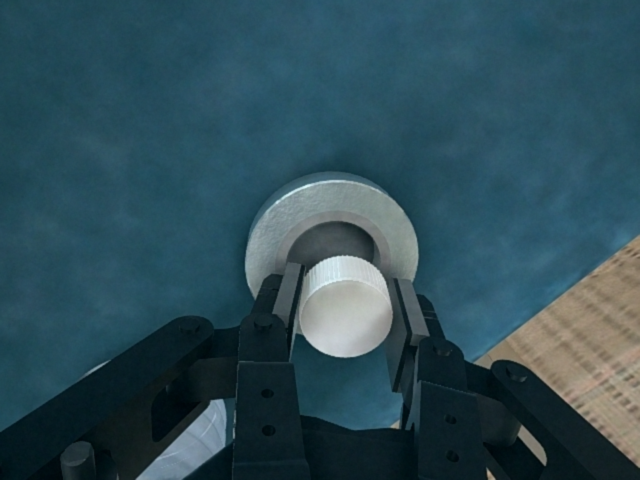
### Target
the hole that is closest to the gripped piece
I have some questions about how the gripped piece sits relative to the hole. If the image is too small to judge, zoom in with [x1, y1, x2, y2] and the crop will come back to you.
[210, 180, 460, 430]
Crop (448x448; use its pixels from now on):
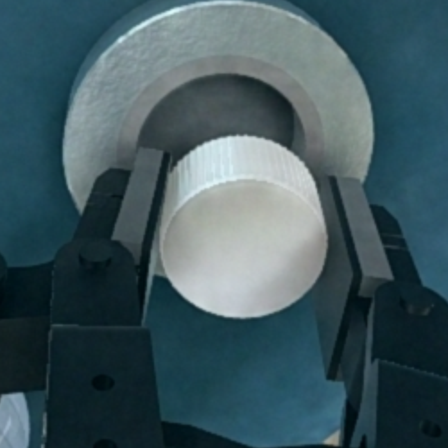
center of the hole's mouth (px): [221, 154]
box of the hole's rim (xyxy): [135, 73, 305, 227]
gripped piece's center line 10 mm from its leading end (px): [241, 231]
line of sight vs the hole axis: 27°
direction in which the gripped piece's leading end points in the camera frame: [0.00, -0.38, 0.93]
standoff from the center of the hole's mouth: 6 mm
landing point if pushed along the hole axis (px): [234, 191]

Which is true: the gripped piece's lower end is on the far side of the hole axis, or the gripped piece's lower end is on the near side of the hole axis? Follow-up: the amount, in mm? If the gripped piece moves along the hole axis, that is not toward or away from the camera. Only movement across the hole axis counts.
10 mm to the far side

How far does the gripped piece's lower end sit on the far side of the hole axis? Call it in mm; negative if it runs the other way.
+10

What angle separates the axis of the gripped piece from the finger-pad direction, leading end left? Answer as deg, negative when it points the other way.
+3

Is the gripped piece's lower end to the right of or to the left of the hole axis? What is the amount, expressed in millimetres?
0 mm

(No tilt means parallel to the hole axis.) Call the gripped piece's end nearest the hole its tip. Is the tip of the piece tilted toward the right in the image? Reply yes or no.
yes

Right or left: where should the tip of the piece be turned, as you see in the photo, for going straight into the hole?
left
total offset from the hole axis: 10 mm
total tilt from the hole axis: 6°
